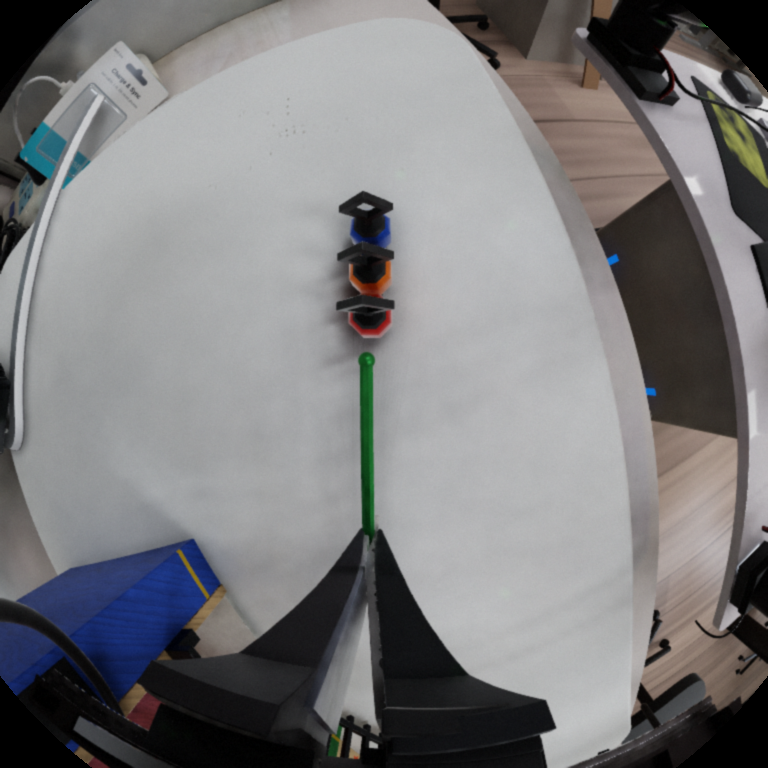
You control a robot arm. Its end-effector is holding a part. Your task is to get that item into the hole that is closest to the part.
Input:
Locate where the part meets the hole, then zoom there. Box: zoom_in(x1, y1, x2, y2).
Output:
zoom_in(230, 200, 520, 490)
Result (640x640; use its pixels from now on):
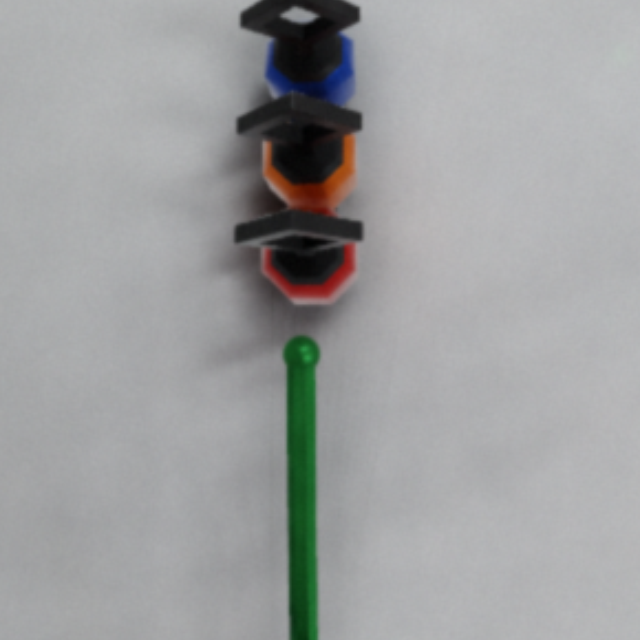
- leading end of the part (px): (301, 335)
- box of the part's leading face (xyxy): [284, 333, 318, 337]
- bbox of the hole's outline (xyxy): [259, 118, 338, 144]
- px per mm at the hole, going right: 6.7
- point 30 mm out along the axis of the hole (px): (298, 328)
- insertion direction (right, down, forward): [-0.01, -1.00, -0.03]
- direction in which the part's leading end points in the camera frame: [-0.01, -1.00, 0.02]
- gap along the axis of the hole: 31.1 mm
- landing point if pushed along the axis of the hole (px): (301, 124)
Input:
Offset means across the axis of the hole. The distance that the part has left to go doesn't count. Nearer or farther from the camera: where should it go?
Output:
farther
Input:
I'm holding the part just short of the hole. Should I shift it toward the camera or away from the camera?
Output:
I should shift it away from the camera.
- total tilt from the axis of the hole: 3°
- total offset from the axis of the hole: 3.1 mm
